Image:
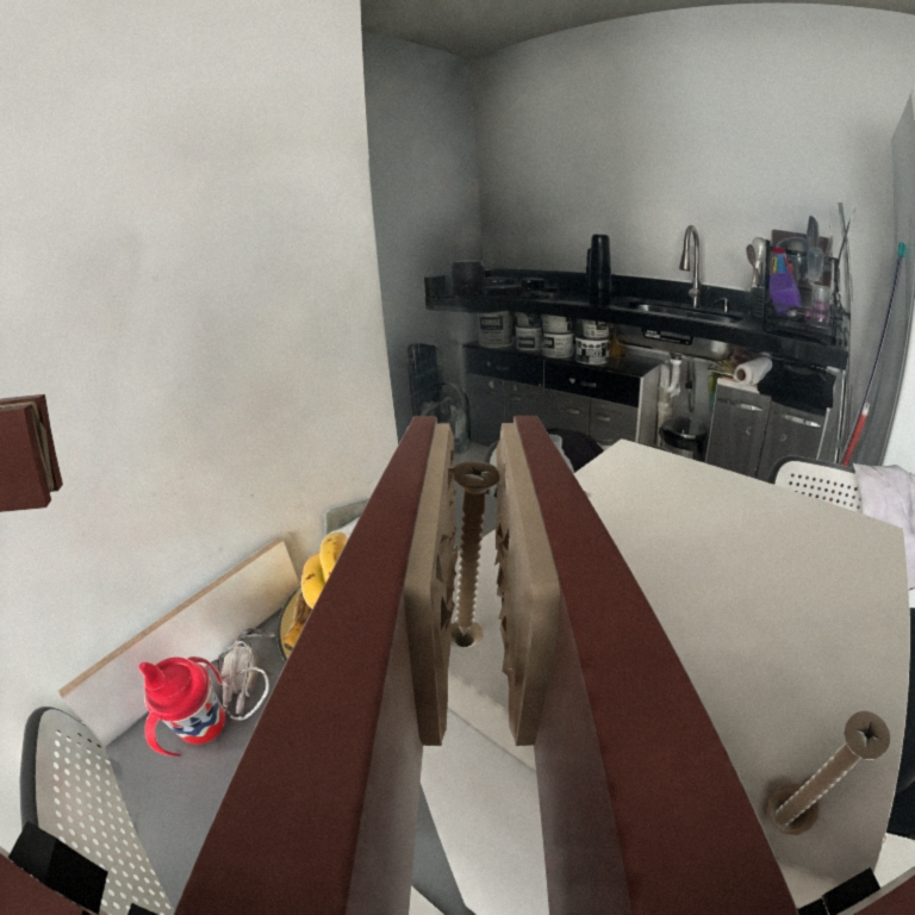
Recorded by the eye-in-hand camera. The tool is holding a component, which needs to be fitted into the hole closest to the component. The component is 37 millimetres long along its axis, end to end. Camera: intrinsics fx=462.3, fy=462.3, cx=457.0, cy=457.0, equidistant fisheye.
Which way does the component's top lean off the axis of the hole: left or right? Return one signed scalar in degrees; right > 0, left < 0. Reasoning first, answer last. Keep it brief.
Leading end at (463, 636)
30 mm back along its center line: (473, 509)
If it were straight, that would be at (452, 506)
The difference has a component of 20.7 px right
At about 6.48 px/mm, that's 20.7 / 6.48 = 3.2 mm
Its top leans asin(3.2 / 30) = 6° that way, so its leading end points left
Answer: +6
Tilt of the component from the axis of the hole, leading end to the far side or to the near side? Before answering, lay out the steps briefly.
Leading end at (463, 636)
30 mm back along its center line: (473, 509)
If it were straight, that would be at (452, 506)
The difference has a component of 3.6 px to the near side
At about 3.45 px/mm, that's 3.6 / 3.45 = 1.0 mm
Its top leans asin(1.0 / 30) = 2° that way, so its leading end points to the far side
Answer: far side
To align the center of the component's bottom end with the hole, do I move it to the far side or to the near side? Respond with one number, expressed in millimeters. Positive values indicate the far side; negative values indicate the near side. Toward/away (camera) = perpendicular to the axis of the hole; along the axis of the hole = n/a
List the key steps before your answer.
Leading end at (463, 636), hole at (464, 633)
Gap along the axis ≈ 1.2 mm
Pushed straight in, it lands at (463, 640)
Its miss has a component of 6.8 px to the near side
Scale that way ≈ 3.71 px/mm
Offset = 6.8 / 3.71 = 1.8 mm
Answer: +1.8
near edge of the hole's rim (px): (465, 646)
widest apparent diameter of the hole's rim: 33 px
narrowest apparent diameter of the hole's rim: 24 px
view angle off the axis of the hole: 42°
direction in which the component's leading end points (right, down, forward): [-0.04, 0.88, 0.46]
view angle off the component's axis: 40°
